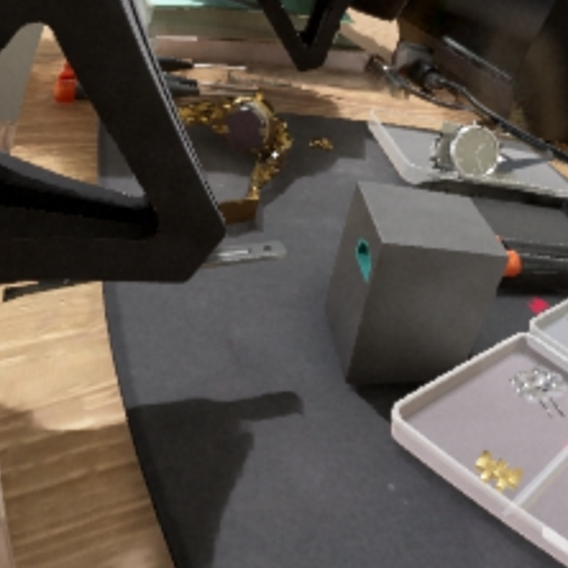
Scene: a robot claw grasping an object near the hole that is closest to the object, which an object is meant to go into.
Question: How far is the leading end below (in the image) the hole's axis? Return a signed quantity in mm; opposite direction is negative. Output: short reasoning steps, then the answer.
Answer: Leading end at x=285, y=248, hole at x=364, y=256
Gap along the axis ≈ 19.9 mm
Pushed straight in, it lands at x=366, y=254
Its miss has a component of 1.8 px toward the top of the picture
Scale that way ≈ 4.3 px/mm
Offset = 1.8 / 4.3 = 0.4 mm
Answer: -0.4
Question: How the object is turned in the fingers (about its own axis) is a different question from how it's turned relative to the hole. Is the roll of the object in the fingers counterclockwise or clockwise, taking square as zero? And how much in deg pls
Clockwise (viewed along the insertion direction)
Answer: Unclear from this view: probably between 18 degrees clockwise and 19 degrees counterclockwise. I'd look again from closer, or from another side.
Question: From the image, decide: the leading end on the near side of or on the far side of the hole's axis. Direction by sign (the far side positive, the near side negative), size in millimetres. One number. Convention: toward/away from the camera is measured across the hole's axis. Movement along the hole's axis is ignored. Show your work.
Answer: Leading end at x=285, y=248, hole at x=364, y=256
Gap along the axis ≈ 19.9 mm
Pushed straight in, it lands at x=366, y=254
Its miss has a component of 2.5 px to the near side
Scale that way ≈ 1.26 px/mm
Offset = 2.5 / 1.26 = 2.0 mm
Answer: -2.0
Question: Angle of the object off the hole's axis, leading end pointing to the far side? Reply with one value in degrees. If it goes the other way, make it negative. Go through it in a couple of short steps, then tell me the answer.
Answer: If it were straight, the object would be seen about 80° from end-on
It's seen about 72° from end-on
Its rear end leans 80 - 72 = 8° to the near side, so its leading end points to the far side
Answer: 8
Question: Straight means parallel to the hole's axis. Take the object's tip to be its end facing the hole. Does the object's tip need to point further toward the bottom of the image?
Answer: Yes
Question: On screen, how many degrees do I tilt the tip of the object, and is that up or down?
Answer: 9°, down
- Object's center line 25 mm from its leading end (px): x=177, y=262
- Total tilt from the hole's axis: 11 degrees
